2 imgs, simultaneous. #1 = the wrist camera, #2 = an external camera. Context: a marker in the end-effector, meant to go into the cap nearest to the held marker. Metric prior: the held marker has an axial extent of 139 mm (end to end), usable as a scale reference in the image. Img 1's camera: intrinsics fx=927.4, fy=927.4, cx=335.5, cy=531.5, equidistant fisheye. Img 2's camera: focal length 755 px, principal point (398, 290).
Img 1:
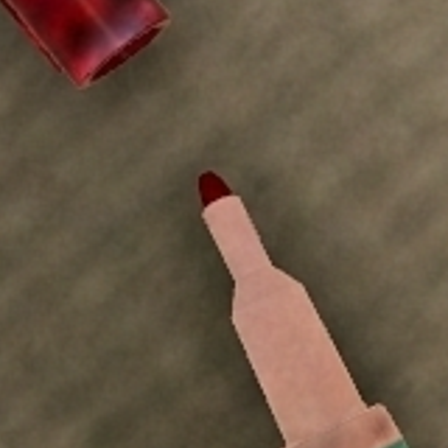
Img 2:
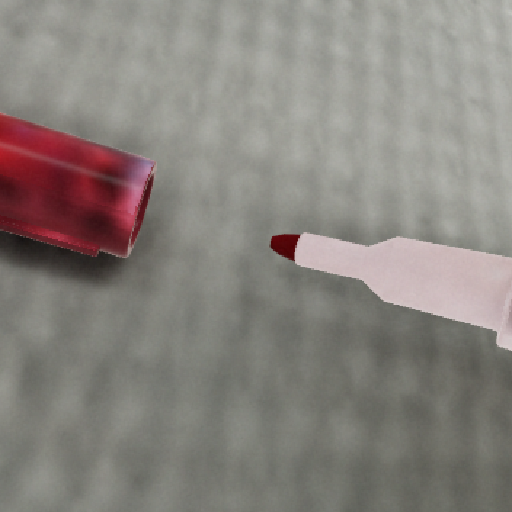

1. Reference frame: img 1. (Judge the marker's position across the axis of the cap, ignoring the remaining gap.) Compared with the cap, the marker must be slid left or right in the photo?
Right
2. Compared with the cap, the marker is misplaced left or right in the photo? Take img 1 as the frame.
Left
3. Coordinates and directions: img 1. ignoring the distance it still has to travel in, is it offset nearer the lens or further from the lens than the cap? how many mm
nearer the lens, 3.3 mm
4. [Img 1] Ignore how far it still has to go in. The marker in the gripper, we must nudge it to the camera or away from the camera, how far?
Away from the camera, 3.3 mm.
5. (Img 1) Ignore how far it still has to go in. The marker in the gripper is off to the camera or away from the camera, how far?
To the camera, 3.3 mm.
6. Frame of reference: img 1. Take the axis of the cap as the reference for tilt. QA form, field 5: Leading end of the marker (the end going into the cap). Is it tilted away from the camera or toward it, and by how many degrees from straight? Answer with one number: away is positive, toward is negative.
18°
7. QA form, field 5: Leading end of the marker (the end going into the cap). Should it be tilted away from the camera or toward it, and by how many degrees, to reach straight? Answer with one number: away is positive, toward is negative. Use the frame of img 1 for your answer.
-18°
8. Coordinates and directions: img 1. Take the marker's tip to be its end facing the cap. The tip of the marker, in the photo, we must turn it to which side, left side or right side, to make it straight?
left
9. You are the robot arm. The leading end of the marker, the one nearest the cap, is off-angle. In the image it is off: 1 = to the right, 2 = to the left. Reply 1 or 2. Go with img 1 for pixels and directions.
1
